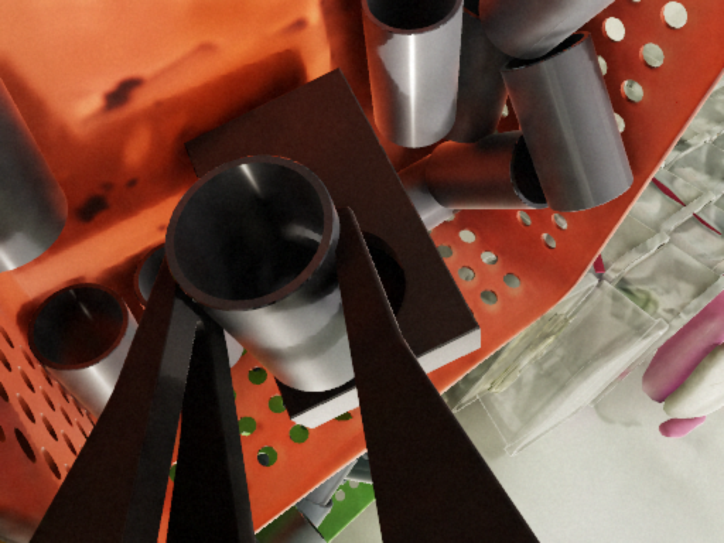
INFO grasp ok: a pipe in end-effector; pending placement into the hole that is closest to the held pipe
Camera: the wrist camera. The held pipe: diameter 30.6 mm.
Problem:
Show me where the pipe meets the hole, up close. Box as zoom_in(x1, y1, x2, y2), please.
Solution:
zoom_in(130, 113, 560, 543)
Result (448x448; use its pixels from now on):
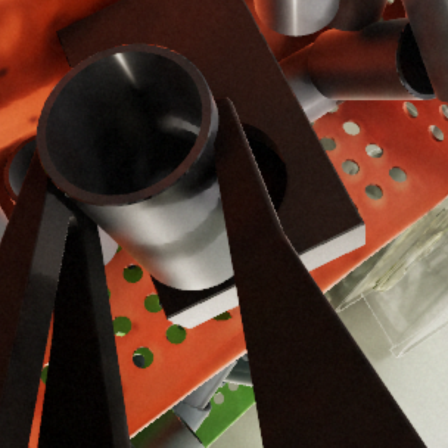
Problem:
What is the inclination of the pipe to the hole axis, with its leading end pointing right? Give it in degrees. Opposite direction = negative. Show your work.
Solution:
Leading end at (195, 227)
50 mm back along its center line: (132, 133)
If it were straight, that would be at (125, 156)
The difference has a component of 5.6 px right
At about 5.56 px/mm, that's 5.6 / 5.56 = 1.0 mm
Its rear end leans asin(1.0 / 50) = 1° that way, so its leading end points left
=> -1
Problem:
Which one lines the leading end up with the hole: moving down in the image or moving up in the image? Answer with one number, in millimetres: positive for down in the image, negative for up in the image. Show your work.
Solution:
Leading end at (195, 227), hole at (222, 180)
Gap along the axis ≈ 5.9 mm
Pushed straight in, it lands at (201, 233)
Its miss has a component of 52.1 px down in the image
Scale that way ≈ 3.82 px/mm
Offset = 52.1 / 3.82 = 13.6 mm
=> -13.6
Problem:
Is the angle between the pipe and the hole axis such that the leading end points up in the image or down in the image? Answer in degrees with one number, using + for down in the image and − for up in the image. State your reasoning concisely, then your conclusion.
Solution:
Leading end at (195, 227)
50 mm back along its center line: (132, 133)
If it were straight, that would be at (125, 156)
The difference has a component of 22.3 px up in the image
At about 5.41 px/mm, that's 22.3 / 5.41 = 4.1 mm
Its rear end leans asin(4.1 / 50) = 5° that way, so its leading end points down in the image
=> +5
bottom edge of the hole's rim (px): (221, 244)
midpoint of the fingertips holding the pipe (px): (143, 130)
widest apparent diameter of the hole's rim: 130 px
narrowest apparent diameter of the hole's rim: 120 px
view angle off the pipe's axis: 23°
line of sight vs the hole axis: 22°
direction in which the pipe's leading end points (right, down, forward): [0.16, 0.41, 0.90]
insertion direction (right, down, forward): [0.18, 0.33, 0.93]
